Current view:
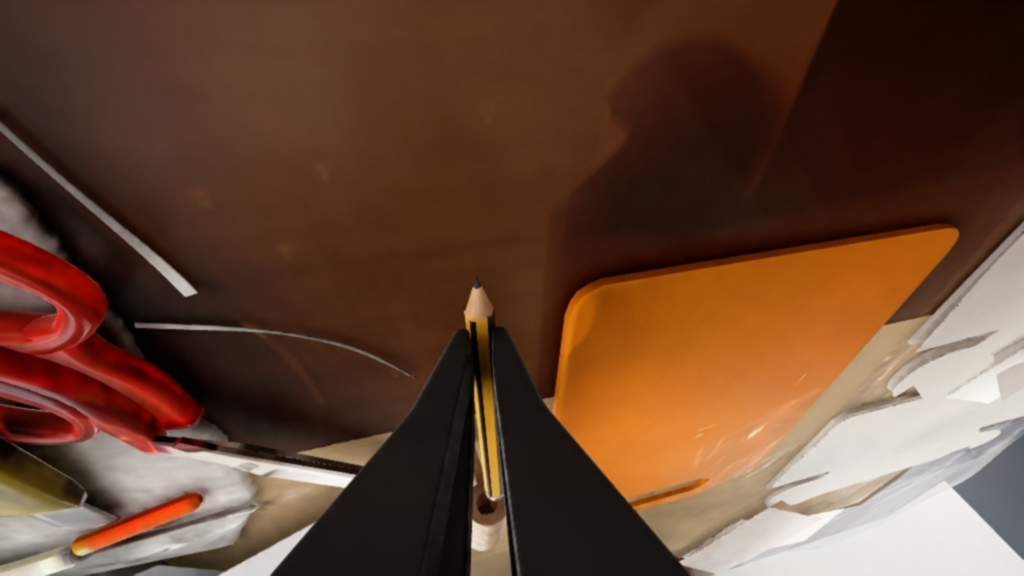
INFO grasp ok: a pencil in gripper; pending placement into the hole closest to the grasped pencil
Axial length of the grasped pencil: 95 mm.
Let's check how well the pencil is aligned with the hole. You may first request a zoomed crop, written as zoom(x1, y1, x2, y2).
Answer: zoom(440, 440, 540, 540)
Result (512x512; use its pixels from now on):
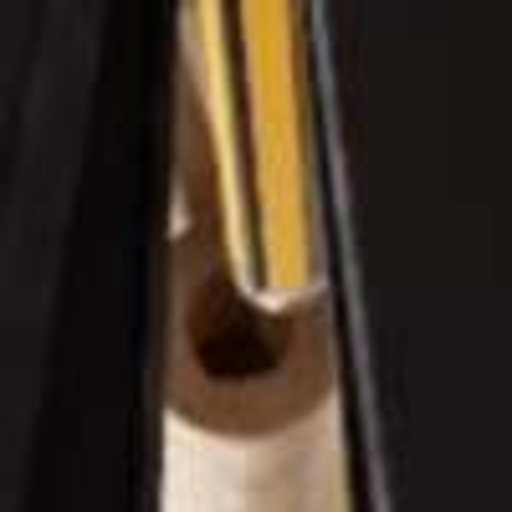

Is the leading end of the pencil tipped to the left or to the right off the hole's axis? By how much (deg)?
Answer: right, 8°

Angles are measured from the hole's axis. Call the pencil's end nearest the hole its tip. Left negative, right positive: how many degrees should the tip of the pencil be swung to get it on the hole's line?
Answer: -8°

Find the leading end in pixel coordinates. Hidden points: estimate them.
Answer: (282, 272)

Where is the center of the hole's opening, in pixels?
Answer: (240, 321)

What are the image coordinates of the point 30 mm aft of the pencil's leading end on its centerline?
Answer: (261, 26)

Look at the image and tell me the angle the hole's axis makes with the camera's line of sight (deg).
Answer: 23°

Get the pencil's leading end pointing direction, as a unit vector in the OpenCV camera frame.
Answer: [0.02, 0.78, 0.62]

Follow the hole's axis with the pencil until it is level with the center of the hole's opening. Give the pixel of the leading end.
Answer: (271, 326)
